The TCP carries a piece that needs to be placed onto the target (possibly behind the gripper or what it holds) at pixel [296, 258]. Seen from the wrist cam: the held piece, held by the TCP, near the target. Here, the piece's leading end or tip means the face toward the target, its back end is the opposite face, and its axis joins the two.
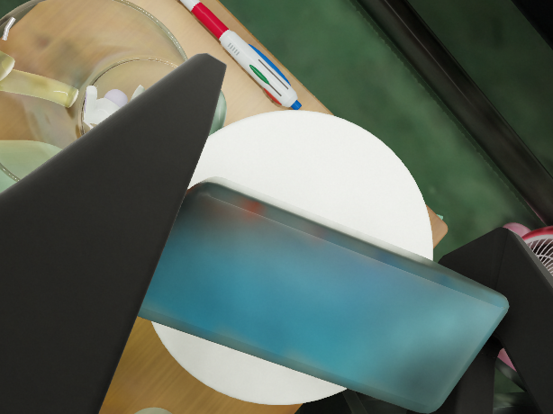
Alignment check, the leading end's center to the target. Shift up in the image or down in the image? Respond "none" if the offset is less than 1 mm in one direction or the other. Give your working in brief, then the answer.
Leading end at [291, 256], target at [296, 258]
Gap along the axis ≈ 31.7 mm
Pushed straight on, it lands at [273, 226]
Its miss has a component of 33.3 px up in the image
Scale that way ≈ 4.23 px/mm
Offset = 33.3 / 4.23 = 7.9 mm
Answer: Down
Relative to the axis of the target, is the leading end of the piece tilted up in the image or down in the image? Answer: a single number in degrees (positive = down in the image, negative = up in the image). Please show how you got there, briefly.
Leading end at [291, 256]
20 mm back along its center line: [311, 288]
If it were straight, that would be at [312, 292]
The difference has a component of 4.5 px up in the image
At about 8.02 px/mm, that's 4.5 / 8.02 = 0.6 mm
Its back end leans asin(0.6 / 20) = 2° that way, so its leading end points down in the image
Answer: 2
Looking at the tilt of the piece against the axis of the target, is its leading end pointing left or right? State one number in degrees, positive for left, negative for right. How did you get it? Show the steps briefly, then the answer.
Leading end at [291, 256]
20 mm back along its center line: [311, 288]
If it were straight, that would be at [312, 292]
The difference has a component of 0.9 px left
At about 7.94 px/mm, that's 0.9 / 7.94 = 0.1 mm
Its back end leans asin(0.1 / 20) = 0° that way
Answer: 0
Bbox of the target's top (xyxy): [139, 110, 434, 407]
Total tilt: 2°
